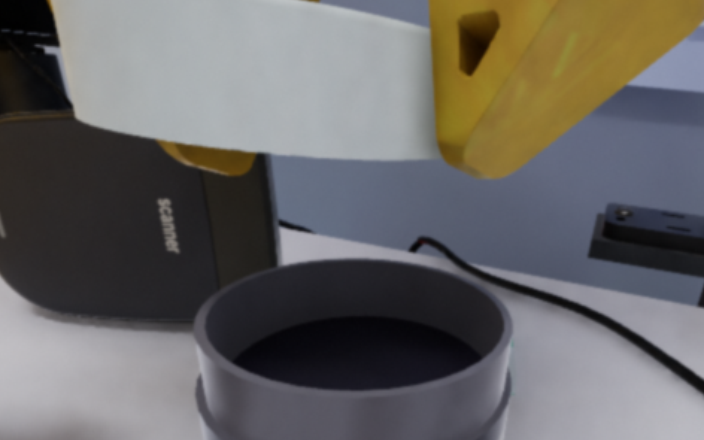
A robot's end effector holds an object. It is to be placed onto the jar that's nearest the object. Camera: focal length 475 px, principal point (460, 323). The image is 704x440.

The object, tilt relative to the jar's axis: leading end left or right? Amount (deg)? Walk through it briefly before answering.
Leading end at (293, 134)
10 mm back along its center line: (290, 63)
If it were straight, that would be at (289, 63)
The difference has a component of 1.8 px right
At about 7.12 px/mm, that's 1.8 / 7.12 = 0.3 mm
Its upper end leans asin(0.3 / 10) = 2° that way, so its leading end points left
Answer: left, 2 deg

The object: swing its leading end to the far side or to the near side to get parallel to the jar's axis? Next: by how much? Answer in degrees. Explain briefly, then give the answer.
If it were straight, the object would be seen about 84° from end-on
It's seen about 85° from end-on
Its upper end leans 85 - 84 = 1° to the far side, so its leading end points to the near side
Answer: far side, 1 deg

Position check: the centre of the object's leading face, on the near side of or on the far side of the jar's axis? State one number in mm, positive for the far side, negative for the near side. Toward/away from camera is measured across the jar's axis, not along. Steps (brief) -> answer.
Leading end at (293, 134), jar at (363, 308)
Gap along the axis ≈ 24.2 mm
Pushed straight on, it lands at (302, 277)
Its miss has a component of 32.4 px to the far side
Scale that way ≈ 2.32 px/mm
Offset = 32.4 / 2.32 = 14.0 mm
Answer: 14.0
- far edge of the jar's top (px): (354, 257)
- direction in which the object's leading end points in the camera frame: [-0.11, 0.90, 0.42]
